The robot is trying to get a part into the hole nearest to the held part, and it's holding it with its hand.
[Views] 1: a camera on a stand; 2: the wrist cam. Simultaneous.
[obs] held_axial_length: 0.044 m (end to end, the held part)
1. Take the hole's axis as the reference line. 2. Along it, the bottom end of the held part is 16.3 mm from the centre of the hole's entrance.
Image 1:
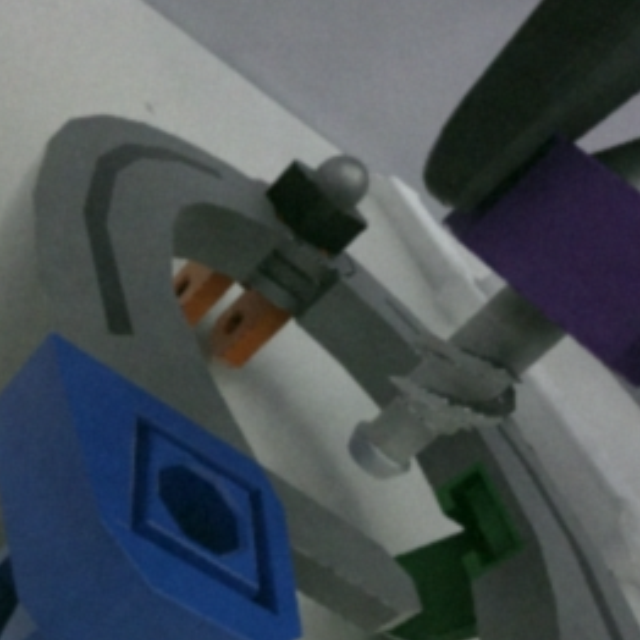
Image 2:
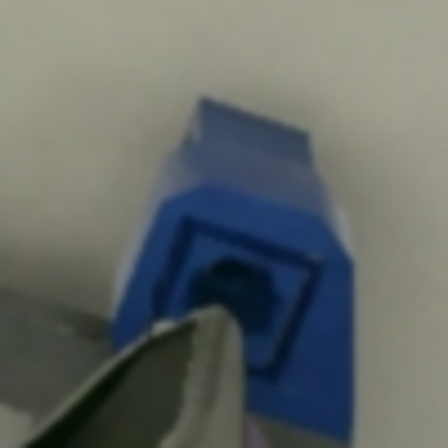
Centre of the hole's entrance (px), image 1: (203, 504)
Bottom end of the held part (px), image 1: (365, 462)
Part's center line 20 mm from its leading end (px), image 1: (516, 327)
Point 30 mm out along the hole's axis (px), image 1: (407, 330)
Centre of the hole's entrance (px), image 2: (230, 303)
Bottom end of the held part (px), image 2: (169, 337)
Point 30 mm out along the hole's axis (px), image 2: (232, 420)
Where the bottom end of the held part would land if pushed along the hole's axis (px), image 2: (172, 279)
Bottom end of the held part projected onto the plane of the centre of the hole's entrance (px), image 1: (259, 544)
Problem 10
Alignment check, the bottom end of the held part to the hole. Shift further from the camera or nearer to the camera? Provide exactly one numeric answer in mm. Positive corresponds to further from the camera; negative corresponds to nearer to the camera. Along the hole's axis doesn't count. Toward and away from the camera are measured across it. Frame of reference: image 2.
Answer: 3.5
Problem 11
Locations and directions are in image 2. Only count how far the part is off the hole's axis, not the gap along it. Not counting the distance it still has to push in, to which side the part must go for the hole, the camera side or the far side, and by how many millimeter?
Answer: To the far side, 3.5 mm.
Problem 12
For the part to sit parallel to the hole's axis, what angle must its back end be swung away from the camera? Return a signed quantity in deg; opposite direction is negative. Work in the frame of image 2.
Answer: -4
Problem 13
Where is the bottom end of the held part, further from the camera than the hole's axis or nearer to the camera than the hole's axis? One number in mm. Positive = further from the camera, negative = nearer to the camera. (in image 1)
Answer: 4.3
